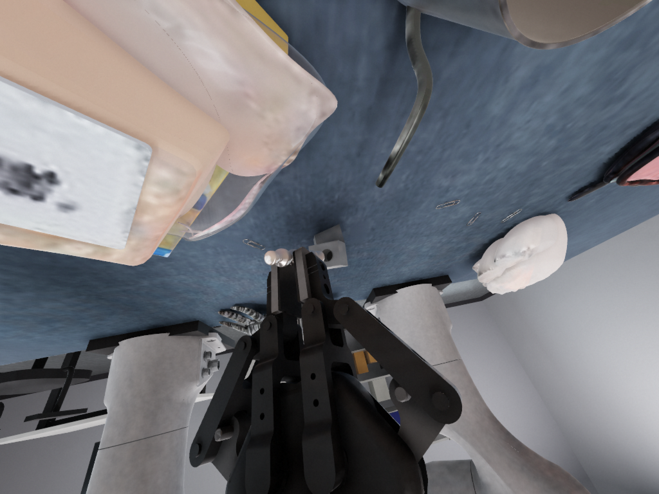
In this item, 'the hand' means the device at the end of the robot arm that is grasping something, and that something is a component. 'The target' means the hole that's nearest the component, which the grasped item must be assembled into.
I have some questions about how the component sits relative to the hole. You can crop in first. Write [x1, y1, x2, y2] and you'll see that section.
[280, 190, 380, 290]
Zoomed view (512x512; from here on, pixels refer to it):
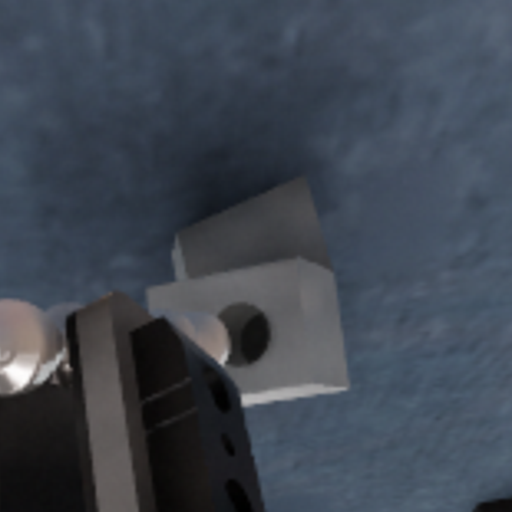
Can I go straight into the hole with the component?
Not yet. Swing the component's back end 4° up in the image and 6° away from the camera, pivoting on its leading end. Move the component 3.3 mm up in the image and 1.4 mm towards the camera. Then push it straight in.
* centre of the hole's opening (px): [240, 334]
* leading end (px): [200, 344]
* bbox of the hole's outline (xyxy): [210, 302, 270, 366]
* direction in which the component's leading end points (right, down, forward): [0.30, 0.04, 0.95]
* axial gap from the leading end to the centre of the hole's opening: 12.6 mm
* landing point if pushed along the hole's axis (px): [229, 350]
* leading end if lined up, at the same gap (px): [211, 327]
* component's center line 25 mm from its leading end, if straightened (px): [131, 331]
